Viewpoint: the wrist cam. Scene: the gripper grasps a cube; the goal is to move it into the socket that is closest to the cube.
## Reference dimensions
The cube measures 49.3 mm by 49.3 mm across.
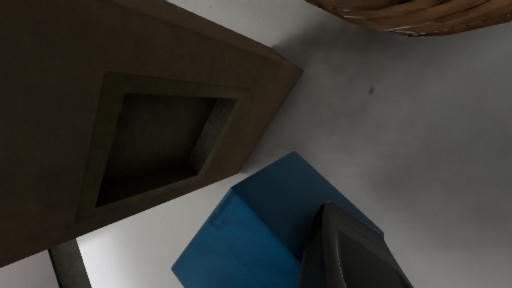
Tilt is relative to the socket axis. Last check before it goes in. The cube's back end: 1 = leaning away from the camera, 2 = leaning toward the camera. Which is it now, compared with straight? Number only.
1

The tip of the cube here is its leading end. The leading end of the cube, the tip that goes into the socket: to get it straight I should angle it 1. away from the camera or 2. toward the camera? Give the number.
1

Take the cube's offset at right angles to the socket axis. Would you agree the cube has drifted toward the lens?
No

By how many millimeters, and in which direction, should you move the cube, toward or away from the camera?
7.4 mm toward the camera
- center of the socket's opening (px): (173, 147)
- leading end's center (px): (238, 203)
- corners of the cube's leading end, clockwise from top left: (230, 186), (294, 149), (241, 211), (169, 269)
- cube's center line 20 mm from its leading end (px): (272, 240)
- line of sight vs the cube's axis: 82.2 degrees
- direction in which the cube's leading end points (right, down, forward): [-0.69, -0.67, 0.26]
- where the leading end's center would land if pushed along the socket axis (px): (188, 147)
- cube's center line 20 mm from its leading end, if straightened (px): (272, 241)
